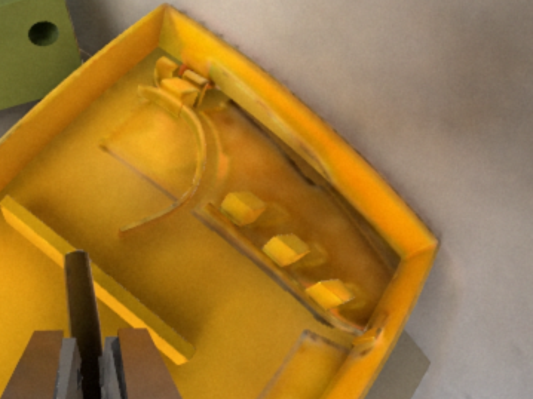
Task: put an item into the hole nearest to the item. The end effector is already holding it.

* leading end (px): (75, 253)
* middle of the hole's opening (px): (43, 34)
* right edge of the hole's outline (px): (59, 31)
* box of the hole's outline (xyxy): [28, 21, 59, 46]
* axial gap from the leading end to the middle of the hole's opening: 70.6 mm
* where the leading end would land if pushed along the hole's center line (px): (45, 39)
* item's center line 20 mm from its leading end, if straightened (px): (90, 361)
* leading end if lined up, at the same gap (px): (73, 248)
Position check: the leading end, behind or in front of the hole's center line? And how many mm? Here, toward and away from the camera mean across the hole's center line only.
behind, 1.9 mm
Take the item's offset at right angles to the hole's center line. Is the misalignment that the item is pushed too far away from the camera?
Yes
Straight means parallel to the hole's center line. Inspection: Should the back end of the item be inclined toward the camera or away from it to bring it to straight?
The back end should be inclined 11° toward the camera.
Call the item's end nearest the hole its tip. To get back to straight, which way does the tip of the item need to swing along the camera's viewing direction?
Away from the camera
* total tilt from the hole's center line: 11°
